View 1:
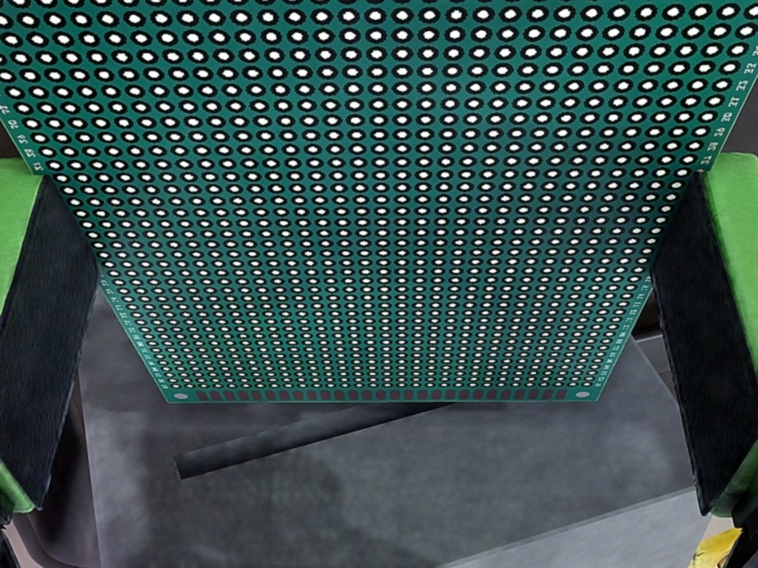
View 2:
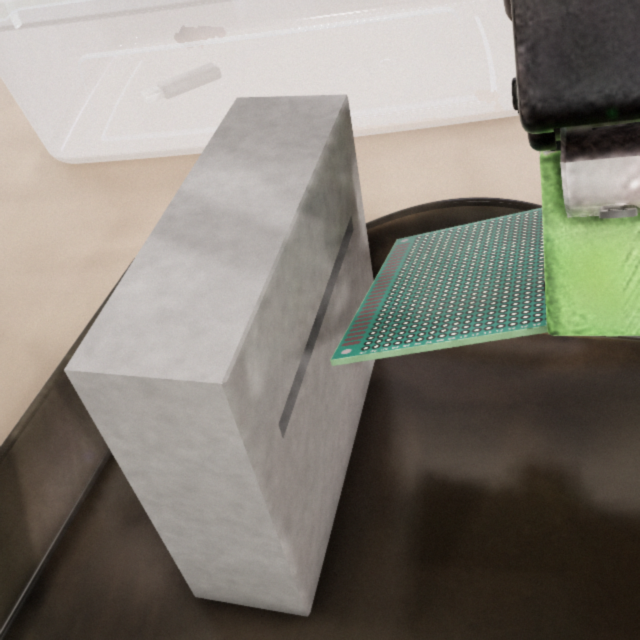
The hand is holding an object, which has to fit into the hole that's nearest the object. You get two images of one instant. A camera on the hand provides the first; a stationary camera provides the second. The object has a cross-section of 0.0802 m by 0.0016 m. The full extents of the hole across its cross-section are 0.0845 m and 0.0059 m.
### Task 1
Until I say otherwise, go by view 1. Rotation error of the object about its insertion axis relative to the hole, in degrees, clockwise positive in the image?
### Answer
+18
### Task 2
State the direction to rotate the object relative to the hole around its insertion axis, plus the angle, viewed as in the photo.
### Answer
counterclockwise, 18°
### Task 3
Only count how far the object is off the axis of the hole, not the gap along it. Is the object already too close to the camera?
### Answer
Yes
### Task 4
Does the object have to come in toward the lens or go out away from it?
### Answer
out
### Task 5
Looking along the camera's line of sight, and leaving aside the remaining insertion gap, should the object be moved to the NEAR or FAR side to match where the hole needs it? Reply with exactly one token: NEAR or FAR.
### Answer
FAR
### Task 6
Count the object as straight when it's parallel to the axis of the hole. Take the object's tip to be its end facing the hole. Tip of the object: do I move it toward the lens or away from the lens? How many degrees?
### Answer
Toward the lens, 14°
